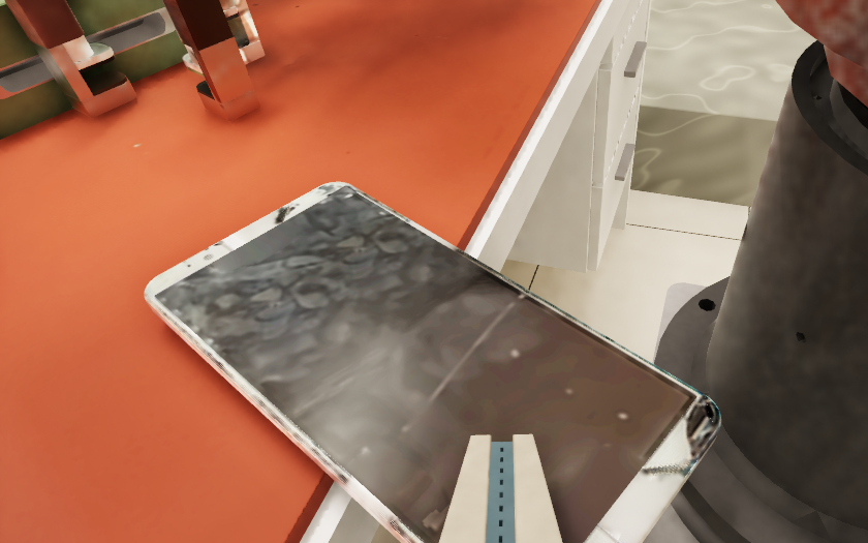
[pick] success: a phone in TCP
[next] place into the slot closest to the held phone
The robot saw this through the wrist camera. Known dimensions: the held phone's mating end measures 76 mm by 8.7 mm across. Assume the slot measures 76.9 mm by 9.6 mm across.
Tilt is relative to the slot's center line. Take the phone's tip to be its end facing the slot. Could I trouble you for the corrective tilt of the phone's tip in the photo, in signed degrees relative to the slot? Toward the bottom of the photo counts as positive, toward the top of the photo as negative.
+4°
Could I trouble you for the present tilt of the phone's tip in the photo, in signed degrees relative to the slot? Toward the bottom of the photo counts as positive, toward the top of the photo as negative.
-4°
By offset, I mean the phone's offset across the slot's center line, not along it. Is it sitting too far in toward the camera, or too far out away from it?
Too far in toward the camera
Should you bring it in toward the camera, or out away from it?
Out away from it
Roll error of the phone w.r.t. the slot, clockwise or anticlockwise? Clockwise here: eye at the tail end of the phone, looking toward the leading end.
Clockwise
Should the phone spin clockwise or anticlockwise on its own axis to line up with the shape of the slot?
Anticlockwise
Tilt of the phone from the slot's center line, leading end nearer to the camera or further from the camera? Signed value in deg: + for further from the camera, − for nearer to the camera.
0
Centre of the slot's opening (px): (88, 50)
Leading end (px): (249, 234)
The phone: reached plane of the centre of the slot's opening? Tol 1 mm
No
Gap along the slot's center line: 159.8 mm
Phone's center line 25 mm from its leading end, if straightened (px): (297, 263)
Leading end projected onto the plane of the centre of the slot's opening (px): (32, 104)
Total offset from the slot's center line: 34.4 mm
